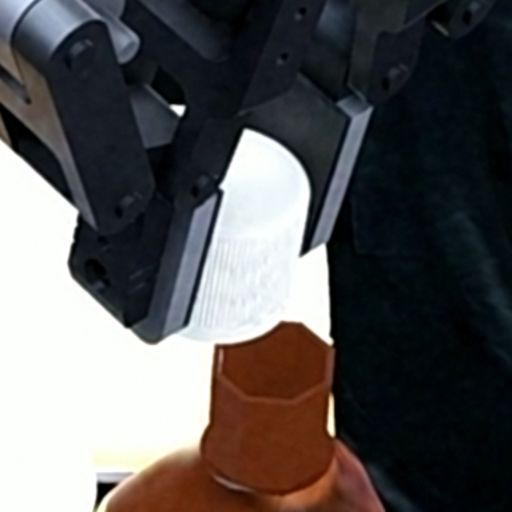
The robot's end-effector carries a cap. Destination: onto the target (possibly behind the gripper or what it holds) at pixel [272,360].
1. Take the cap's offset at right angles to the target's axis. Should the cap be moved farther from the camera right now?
Yes
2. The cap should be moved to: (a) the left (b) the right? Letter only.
b
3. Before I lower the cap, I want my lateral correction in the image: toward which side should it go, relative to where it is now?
The right.
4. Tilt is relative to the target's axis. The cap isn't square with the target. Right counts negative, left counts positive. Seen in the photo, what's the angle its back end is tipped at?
-5°
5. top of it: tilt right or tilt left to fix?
left
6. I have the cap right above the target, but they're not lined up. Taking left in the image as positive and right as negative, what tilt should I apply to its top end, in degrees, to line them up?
5°
